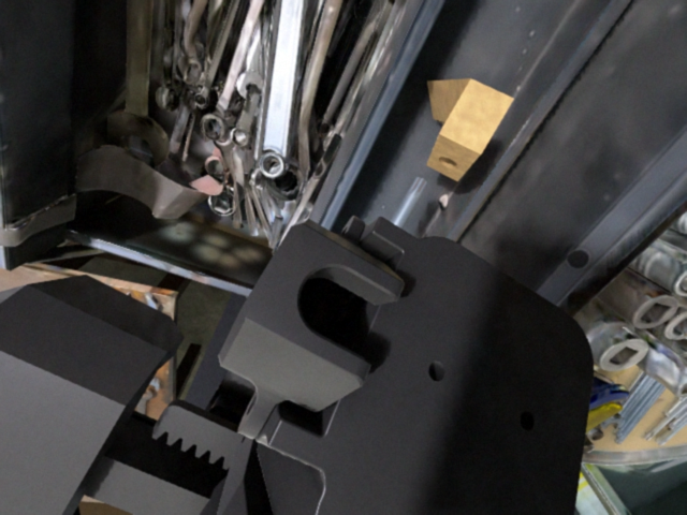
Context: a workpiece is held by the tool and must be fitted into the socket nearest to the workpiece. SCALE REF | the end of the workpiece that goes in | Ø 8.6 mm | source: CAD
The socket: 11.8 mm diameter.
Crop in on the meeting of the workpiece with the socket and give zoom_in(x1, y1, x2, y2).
zoom_in(380, 130, 490, 240)
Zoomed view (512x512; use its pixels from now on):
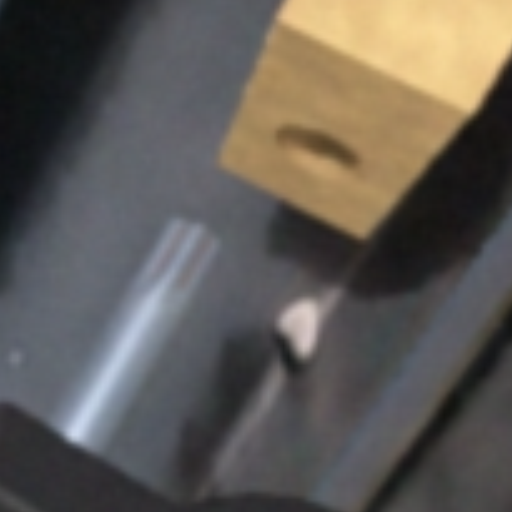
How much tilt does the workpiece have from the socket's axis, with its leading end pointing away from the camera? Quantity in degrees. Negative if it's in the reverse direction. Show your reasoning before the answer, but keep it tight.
If it were straight, the workpiece would be seen about 72° from end-on
It's seen about 68° from end-on
Its back end leans 72 - 68 = 4° towards the camera, so its leading end points away from the camera
So: 4
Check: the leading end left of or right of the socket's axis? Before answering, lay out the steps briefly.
Leading end at (197, 233), socket at (319, 154)
Gap along the axis ≈ 13.8 mm
Pushed straight in, it lands at (253, 137)
Its miss has a component of 65.1 px left
Scale that way ≈ 8.22 px/mm
Offset = 65.1 / 8.22 = 7.9 mm
So: Left
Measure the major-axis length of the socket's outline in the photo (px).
99 px
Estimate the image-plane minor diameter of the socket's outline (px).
40 px
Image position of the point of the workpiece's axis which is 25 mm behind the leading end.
(97, 403)
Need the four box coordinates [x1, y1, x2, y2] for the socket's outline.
[274, 125, 365, 181]
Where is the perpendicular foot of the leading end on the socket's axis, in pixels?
(260, 253)
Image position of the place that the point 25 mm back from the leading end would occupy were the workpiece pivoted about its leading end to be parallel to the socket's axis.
(95, 406)
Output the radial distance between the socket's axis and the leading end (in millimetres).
9.1 mm
